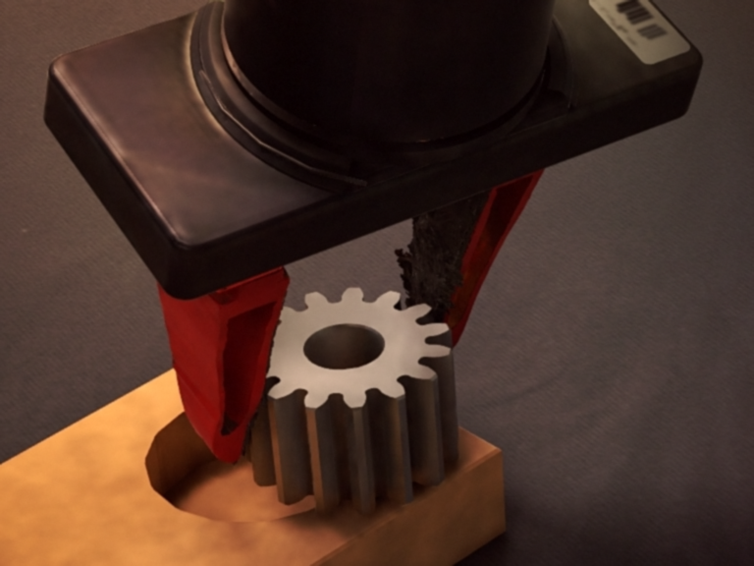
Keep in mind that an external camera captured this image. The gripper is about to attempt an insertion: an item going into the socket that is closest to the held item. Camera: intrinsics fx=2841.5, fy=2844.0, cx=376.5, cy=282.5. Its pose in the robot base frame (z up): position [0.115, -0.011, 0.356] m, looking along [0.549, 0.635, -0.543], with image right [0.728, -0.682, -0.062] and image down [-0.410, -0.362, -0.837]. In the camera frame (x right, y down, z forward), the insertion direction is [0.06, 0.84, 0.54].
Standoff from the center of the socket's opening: 0.6 mm
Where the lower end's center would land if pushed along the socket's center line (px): [354, 454]
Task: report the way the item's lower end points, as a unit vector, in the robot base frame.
[0.00, -0.01, -1.00]
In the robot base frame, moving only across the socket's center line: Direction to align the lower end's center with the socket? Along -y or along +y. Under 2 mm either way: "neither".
+y
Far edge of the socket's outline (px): [250, 390]
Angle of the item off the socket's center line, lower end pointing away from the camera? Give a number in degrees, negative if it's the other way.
0
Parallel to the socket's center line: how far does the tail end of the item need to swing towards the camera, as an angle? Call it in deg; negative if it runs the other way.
0
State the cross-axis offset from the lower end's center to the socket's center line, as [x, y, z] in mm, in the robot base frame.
[-13.2, 14.8, 0.0]
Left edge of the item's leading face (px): [247, 462]
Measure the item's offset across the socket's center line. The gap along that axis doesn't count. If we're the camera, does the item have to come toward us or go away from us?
away from us
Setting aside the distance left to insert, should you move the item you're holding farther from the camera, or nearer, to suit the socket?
Farther
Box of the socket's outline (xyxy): [146, 390, 364, 521]
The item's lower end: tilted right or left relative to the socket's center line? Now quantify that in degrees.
0°
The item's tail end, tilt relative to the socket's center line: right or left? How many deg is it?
0°
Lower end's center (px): [353, 451]
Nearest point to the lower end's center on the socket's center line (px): [255, 451]
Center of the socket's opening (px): [255, 454]
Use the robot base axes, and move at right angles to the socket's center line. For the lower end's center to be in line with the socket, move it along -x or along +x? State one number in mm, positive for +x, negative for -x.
-13.2
